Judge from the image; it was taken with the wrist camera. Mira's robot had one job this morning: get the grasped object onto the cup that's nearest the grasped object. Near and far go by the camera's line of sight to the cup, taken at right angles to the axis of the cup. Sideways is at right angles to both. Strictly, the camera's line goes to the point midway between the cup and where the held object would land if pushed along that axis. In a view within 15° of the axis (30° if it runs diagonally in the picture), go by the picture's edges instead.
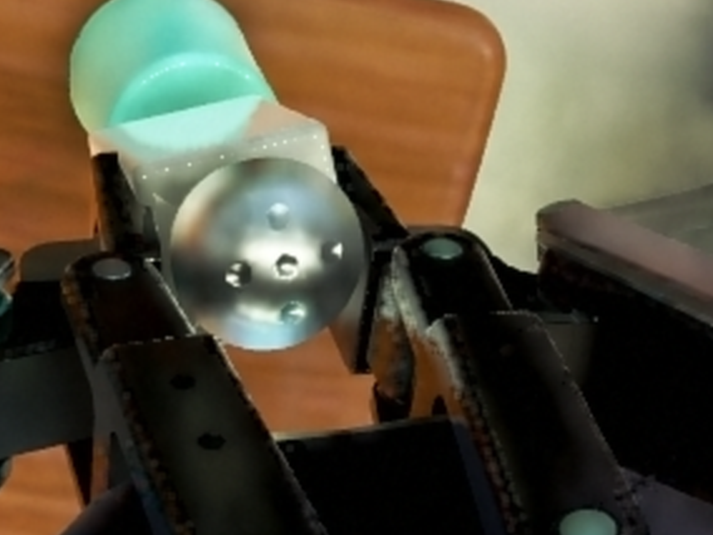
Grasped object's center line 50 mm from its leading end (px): (240, 234)
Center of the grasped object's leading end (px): (190, 197)
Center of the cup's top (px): (197, 143)

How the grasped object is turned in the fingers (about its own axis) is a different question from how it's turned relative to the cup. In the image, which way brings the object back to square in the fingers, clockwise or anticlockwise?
clockwise

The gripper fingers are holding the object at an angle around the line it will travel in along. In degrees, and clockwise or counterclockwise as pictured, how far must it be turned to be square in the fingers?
11 degrees, clockwise
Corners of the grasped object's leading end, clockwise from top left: (86, 130), (258, 92), (291, 261), (121, 301)
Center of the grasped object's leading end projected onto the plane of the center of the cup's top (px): (180, 173)

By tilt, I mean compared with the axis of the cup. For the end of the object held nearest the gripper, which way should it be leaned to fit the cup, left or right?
left

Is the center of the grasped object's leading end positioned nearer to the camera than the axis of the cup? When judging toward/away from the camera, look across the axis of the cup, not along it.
No

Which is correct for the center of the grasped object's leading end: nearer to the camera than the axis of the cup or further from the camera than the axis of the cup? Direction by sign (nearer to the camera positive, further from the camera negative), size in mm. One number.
-4.5

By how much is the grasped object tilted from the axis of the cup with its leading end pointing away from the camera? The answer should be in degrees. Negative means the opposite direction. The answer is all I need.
12

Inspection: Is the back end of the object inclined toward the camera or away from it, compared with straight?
The back end is inclined 12° toward the camera.
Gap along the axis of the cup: 15.6 mm
